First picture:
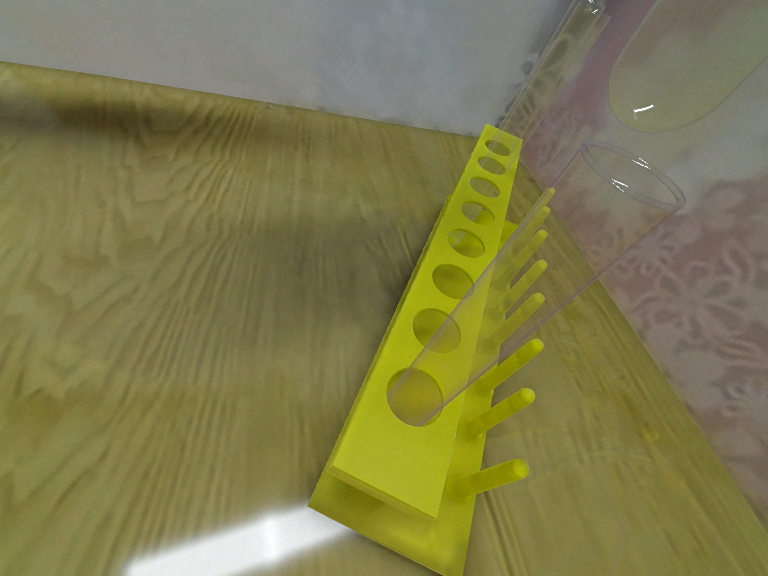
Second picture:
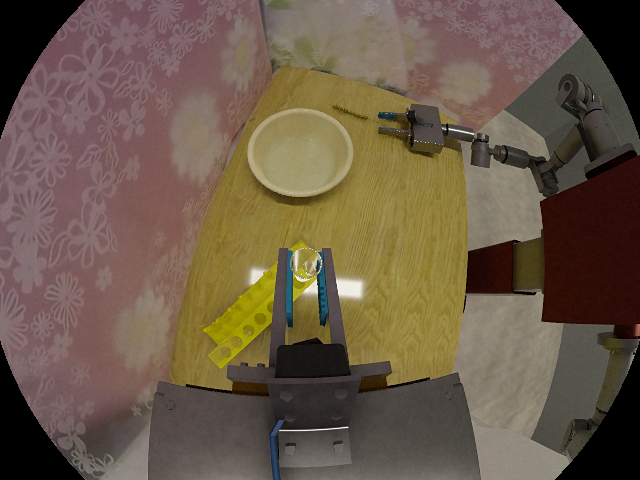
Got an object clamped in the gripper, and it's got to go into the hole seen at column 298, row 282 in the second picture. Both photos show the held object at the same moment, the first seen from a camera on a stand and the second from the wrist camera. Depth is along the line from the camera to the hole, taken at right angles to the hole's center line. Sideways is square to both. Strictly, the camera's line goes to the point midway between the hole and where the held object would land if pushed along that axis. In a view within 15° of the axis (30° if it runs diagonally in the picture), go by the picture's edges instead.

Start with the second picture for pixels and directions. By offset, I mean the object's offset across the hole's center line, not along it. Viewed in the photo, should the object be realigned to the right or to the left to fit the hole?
Left
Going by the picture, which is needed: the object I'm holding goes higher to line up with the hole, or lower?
lower
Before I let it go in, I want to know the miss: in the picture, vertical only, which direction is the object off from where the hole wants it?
Up
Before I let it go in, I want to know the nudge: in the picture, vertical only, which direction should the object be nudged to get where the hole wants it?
Down
